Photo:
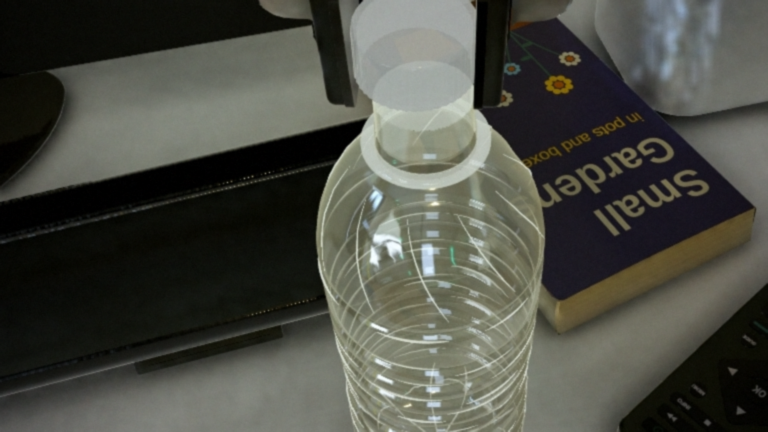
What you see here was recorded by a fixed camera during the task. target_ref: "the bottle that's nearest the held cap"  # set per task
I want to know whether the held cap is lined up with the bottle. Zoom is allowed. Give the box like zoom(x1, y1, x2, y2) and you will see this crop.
zoom(290, 0, 490, 200)
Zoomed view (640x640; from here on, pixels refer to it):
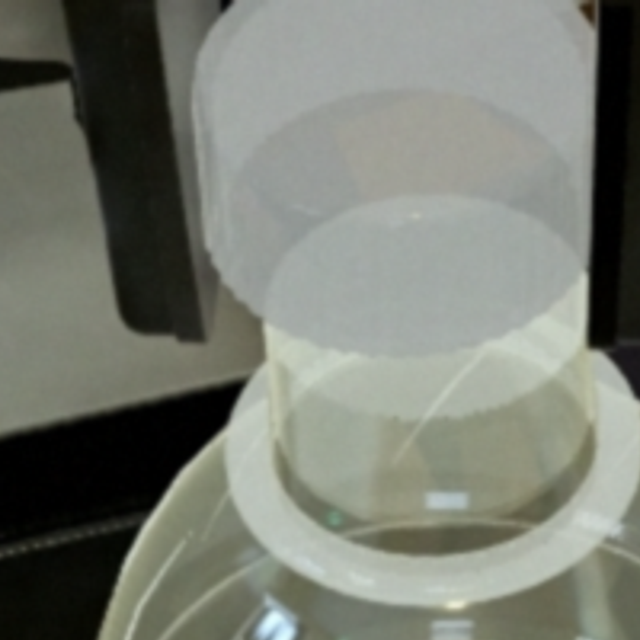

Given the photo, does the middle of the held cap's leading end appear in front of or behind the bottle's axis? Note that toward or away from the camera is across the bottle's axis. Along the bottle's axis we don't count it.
behind

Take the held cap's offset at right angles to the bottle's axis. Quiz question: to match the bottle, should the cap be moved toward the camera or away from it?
Toward it

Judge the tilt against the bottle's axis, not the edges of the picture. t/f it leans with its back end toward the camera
true

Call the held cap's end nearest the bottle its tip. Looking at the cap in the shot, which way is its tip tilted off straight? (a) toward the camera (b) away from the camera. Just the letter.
b

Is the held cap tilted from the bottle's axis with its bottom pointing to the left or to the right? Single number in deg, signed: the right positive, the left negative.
-0.9
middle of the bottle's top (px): [427, 302]
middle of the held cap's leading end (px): [402, 210]
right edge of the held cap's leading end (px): [604, 201]
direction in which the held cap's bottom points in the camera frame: [0.05, 0.58, 0.81]
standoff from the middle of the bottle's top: 5 mm
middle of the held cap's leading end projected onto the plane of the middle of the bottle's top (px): [404, 258]
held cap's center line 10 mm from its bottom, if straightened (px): [396, 101]
